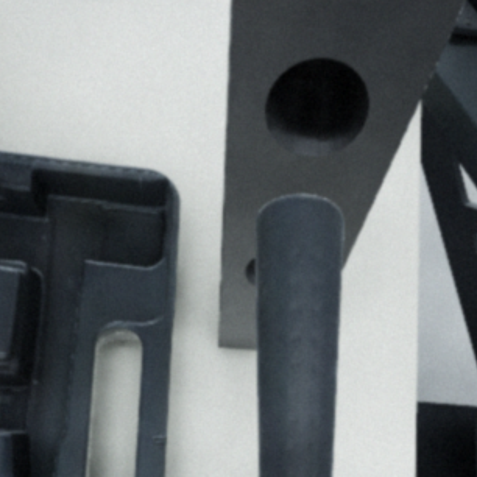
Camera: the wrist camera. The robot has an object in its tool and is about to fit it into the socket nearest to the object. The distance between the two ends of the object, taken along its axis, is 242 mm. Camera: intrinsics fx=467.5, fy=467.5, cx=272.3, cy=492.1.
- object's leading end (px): (299, 217)
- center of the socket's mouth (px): (316, 113)
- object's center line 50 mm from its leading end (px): (295, 416)
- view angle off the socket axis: 42.7°
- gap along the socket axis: 33 mm
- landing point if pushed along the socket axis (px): (299, 103)

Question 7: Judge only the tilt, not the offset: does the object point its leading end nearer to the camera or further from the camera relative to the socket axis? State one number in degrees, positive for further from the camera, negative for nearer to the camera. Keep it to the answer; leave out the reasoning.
-9.9

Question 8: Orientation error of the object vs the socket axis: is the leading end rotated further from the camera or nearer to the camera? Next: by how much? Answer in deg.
nearer, 9.9°

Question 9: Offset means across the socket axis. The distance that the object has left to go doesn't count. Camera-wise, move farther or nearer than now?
Farther

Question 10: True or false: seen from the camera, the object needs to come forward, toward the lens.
False
